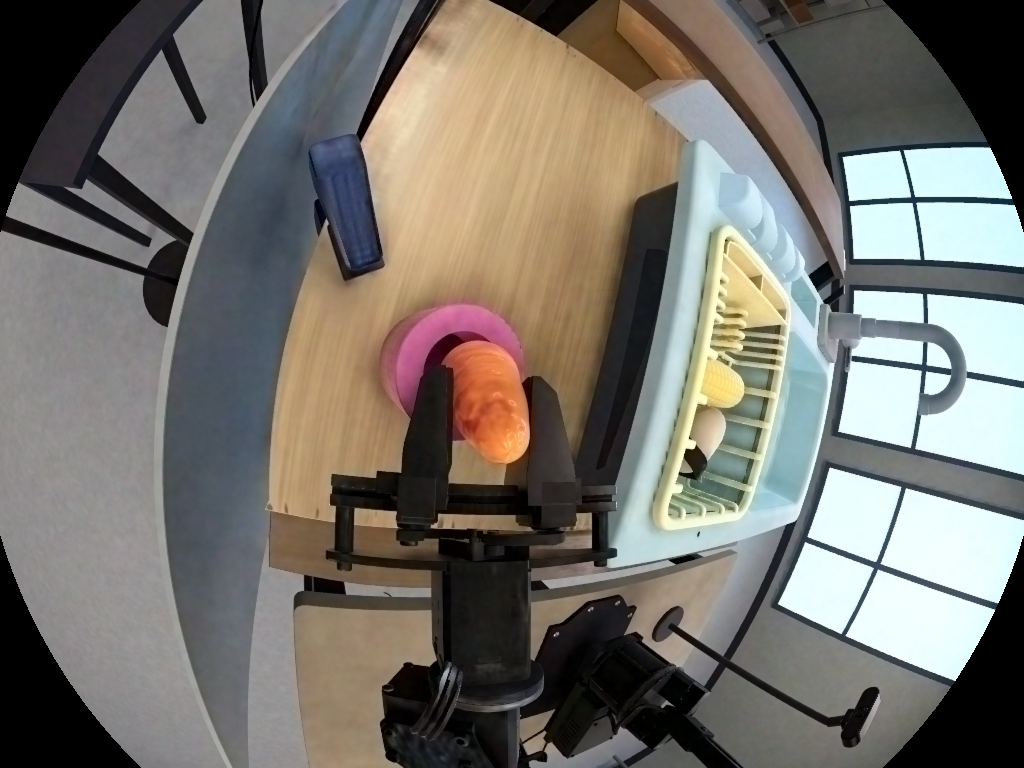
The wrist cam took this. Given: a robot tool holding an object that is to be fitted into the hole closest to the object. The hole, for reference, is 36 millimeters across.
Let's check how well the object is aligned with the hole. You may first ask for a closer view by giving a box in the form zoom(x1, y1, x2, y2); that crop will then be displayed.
zoom(360, 280, 600, 520)
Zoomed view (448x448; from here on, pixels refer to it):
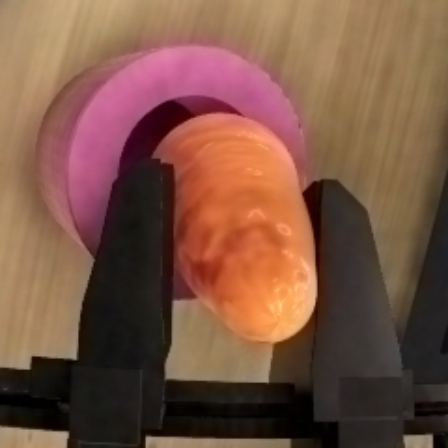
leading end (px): (216, 180)
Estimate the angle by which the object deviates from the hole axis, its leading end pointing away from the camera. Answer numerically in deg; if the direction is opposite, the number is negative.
8
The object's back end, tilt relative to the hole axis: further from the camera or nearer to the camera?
nearer
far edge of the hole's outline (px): (261, 194)
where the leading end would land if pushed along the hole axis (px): (206, 177)
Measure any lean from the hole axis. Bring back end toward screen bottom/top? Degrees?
Toward screen top, 17°
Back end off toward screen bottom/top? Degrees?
Toward screen bottom, 17°
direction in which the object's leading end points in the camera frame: [-0.24, -0.37, 0.90]
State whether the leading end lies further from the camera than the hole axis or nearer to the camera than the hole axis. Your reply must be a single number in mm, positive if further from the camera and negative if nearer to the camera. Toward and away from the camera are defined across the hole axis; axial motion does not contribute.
3.0
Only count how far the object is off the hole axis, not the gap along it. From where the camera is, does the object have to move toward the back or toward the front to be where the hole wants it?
front
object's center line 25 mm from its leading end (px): (236, 226)
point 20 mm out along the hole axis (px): (229, 184)
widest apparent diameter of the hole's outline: 158 px
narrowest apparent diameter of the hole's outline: 145 px
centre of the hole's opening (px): (194, 174)
